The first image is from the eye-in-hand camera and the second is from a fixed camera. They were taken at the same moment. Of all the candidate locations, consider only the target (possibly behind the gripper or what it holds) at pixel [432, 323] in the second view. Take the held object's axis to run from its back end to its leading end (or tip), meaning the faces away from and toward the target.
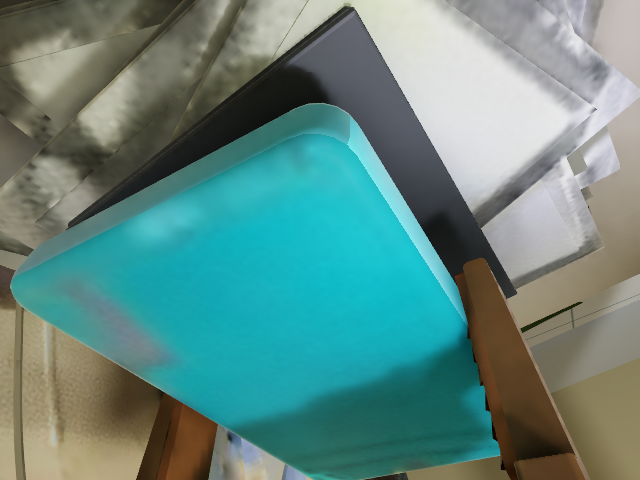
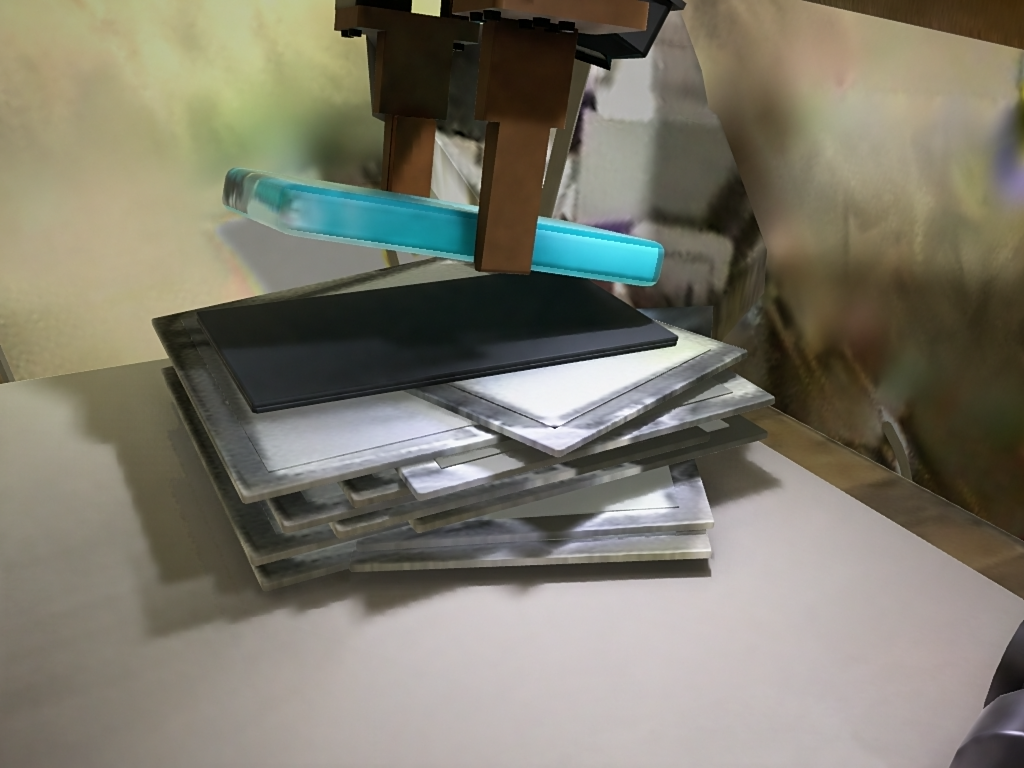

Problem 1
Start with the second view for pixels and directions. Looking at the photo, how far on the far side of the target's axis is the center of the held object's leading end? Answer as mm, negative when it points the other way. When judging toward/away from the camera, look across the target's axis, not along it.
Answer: 11
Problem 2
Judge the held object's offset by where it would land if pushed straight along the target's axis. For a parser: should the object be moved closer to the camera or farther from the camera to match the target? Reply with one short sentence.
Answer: It should be moved closer to the camera.
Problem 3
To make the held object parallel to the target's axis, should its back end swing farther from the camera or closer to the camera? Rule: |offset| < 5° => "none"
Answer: closer
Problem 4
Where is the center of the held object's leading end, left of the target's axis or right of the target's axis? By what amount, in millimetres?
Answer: 3 mm right
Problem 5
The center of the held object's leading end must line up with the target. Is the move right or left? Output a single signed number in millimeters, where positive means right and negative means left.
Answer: -3
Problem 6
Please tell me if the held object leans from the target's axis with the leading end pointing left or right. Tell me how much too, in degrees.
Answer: 10.0° left
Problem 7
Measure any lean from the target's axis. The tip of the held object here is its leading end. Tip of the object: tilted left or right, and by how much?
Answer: Left by 10.0°
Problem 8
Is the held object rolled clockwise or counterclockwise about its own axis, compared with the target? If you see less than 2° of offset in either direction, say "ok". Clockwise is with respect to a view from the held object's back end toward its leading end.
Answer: ok
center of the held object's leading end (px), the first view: [323, 340]
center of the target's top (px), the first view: [351, 272]
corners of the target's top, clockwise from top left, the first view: [59, 235], [356, 4], [519, 294], [349, 373]
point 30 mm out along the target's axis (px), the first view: [386, 381]
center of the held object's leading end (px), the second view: [441, 248]
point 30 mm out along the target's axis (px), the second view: [431, 214]
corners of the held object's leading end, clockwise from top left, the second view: [218, 207], [559, 258], [673, 291], [278, 235]
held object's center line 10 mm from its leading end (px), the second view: [447, 211]
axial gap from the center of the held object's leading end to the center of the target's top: 17 mm
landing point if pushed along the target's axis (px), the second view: [441, 308]
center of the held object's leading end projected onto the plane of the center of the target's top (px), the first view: [309, 280]
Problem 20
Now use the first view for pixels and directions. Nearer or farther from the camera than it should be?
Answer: nearer
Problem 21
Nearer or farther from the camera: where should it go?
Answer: farther
